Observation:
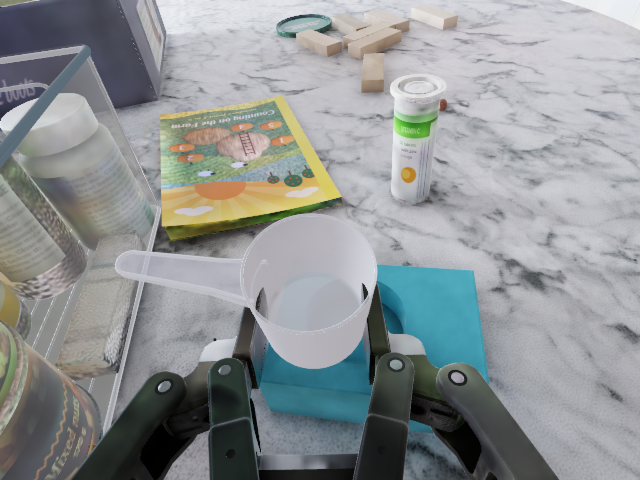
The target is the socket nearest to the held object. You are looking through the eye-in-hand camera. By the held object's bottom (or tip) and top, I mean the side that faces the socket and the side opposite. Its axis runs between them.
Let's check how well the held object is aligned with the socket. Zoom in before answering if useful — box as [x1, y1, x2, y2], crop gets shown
[140, 150, 470, 480]
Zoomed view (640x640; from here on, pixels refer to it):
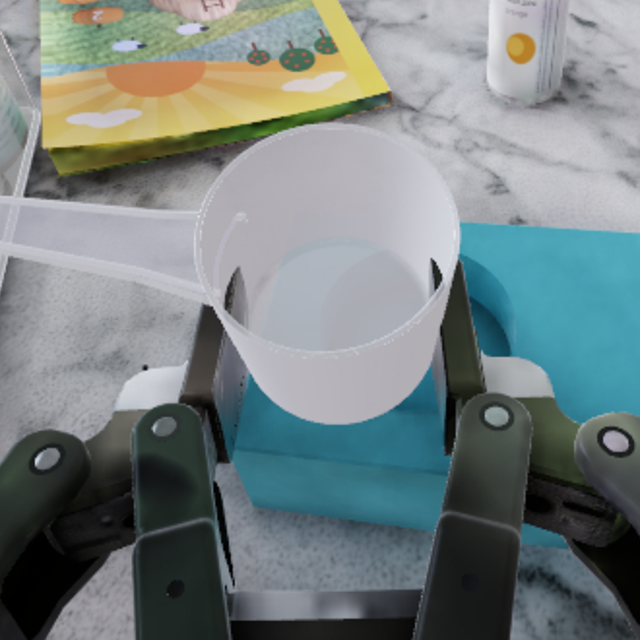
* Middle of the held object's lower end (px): (339, 326)
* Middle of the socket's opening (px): (416, 321)
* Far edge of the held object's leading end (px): (333, 240)
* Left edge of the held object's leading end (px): (242, 336)
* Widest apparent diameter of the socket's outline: 197 px
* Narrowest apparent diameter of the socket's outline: 166 px
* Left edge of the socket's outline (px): (318, 332)
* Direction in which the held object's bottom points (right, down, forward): [0.04, 0.53, 0.85]
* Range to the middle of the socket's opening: 19.6 cm
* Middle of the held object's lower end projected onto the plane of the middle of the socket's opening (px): (346, 363)
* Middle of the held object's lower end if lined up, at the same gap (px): (414, 283)
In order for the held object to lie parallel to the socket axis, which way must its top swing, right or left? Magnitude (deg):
2° left
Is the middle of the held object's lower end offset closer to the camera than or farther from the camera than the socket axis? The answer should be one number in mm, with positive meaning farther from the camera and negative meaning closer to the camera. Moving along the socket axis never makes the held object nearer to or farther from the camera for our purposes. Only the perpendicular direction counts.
-9.9
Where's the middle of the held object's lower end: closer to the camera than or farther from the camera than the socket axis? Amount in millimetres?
9.9 mm closer
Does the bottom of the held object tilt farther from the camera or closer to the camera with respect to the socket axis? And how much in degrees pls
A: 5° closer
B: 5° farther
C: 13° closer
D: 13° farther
D
